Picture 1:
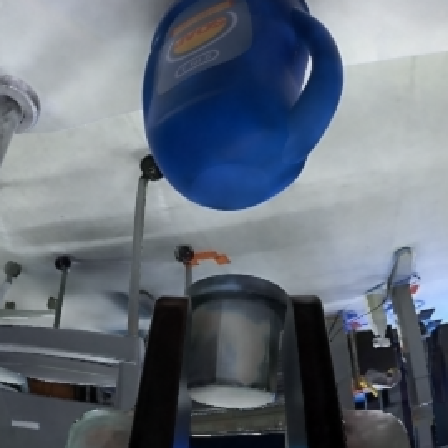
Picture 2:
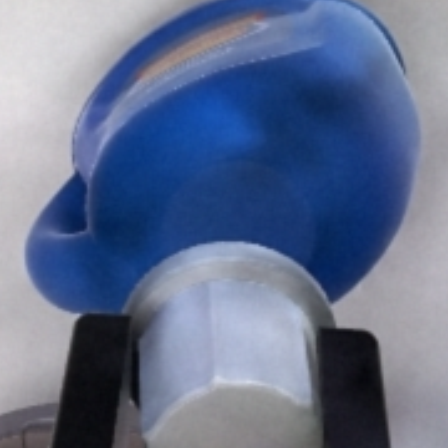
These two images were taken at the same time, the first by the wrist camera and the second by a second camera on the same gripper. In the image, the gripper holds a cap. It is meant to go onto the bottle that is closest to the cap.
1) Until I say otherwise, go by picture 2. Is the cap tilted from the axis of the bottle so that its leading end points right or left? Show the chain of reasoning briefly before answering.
Leading end at [226, 335]
20 mm back along its center line: [235, 438]
If it were straight, that would be at [220, 409]
The difference has a component of 18.4 px right
At about 9.56 px/mm, that's 18.4 / 9.56 = 1.9 mm
Its back end leans asin(1.9 / 20) = 5° that way, so its leading end points left
Final answer: Left
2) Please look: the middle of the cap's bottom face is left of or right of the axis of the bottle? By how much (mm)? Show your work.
Leading end at [226, 335], bottle at [235, 234]
Gap along the axis ≈ 35.5 mm
Pushed straight on, it lands at [234, 245]
Its miss has a component of 0.3 px left
Scale that way ≈ 6.72 px/mm
Offset = 0.3 / 6.72 = 0.0 mm
Final answer: 0.0 mm
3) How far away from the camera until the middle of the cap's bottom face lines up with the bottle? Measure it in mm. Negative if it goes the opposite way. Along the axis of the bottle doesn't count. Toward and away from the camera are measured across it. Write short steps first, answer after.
Picture 2: leading end at [226, 335], bottle at [235, 234]
Picture 1: leading end at [236, 302], bottle at [231, 188]
Let g be the gap along the axis, d the offset away from picture 2's camera, and s the offset to the right in picture 2
s ≈ 0.0 mm
In picture 2 it looks 12.2 mm out along the axis: 0.3 g + 0.95 d = 12.2
In picture 1 it looks 27.5 mm out along the axis: 0.8 g - 0.6 d - 0.03 s = 27.5
Solving: g = 35.6 mm, d = 1.6 mm
Final answer: -1.6
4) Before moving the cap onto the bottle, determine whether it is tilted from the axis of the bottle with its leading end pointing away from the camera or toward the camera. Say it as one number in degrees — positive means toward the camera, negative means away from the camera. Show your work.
If it were straight, the cap would be seen about 22° from end-on
It's seen about 32° from end-on
Its back end leans 32 - 22 = 10° away from the camera, so its leading end points toward the camera
Final answer: +10
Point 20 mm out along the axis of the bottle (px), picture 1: [234, 249]
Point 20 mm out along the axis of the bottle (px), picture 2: [231, 280]
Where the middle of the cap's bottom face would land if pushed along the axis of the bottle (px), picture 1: [232, 185]
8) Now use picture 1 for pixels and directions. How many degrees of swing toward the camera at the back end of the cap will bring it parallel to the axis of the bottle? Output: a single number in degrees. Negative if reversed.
-10
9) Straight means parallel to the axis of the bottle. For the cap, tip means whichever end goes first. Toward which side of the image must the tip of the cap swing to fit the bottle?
Left
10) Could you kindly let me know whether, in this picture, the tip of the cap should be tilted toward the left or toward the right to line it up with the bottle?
The tip should be tilted toward the left.
